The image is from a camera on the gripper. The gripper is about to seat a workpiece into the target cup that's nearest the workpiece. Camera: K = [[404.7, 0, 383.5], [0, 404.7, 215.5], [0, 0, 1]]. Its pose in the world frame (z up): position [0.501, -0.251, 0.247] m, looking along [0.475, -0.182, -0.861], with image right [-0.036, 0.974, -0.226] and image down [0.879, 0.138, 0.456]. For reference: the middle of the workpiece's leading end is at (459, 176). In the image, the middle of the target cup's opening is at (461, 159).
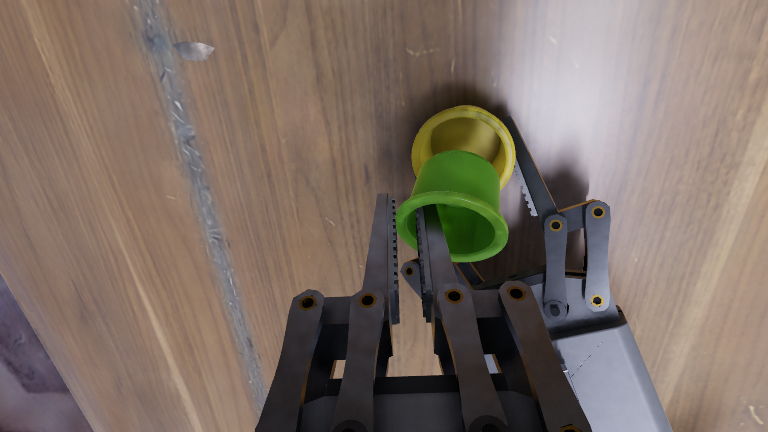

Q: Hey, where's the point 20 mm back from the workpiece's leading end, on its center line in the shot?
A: (453, 208)
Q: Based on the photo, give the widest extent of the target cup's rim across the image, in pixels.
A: 86
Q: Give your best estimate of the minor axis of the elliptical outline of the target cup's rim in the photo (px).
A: 80
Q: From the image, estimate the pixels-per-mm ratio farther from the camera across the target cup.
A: 1.8
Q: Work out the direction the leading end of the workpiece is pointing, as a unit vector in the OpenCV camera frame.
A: [0.24, -0.79, 0.57]
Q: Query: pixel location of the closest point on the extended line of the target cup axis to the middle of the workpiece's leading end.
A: (459, 173)
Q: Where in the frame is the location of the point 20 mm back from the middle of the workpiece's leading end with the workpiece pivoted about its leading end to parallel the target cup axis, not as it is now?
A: (456, 193)
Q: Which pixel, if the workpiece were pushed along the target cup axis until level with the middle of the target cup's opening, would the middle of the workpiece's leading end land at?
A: (461, 162)
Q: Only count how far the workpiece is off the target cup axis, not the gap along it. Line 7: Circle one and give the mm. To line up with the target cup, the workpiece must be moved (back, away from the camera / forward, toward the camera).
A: Forward, toward the camera, 1.8 mm
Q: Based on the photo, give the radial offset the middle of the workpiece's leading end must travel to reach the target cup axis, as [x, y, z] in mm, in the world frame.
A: [-1.8, -0.2, 0.0]
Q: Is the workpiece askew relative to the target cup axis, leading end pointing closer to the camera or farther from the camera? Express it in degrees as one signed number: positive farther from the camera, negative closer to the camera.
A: -25.8
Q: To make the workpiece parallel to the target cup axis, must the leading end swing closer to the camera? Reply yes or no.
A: No
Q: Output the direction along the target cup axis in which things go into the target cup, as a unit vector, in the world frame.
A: [0.00, 0.00, -1.00]
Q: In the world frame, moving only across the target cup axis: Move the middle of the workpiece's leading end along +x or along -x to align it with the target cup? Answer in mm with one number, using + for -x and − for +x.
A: 1.8
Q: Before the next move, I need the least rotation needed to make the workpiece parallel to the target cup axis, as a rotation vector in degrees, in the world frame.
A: [-1, -26, 0]
